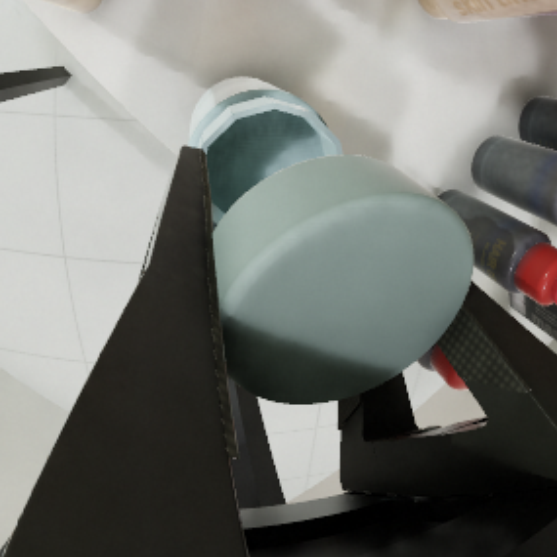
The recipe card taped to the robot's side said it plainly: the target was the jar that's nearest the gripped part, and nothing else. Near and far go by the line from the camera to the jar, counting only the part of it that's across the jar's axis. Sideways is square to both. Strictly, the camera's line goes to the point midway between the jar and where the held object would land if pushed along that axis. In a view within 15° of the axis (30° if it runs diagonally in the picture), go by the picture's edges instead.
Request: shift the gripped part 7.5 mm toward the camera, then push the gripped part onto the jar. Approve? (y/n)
No. Tilt the gripped part's back end 9 degrees toward the camera, pivoting on its leading end. Then make that move, and push it straight on.
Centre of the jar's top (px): (272, 181)
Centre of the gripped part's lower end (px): (322, 262)
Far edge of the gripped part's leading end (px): (360, 323)
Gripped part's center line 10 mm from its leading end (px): (345, 298)
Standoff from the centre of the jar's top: 27.4 mm
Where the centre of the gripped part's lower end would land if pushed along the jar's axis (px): (287, 207)
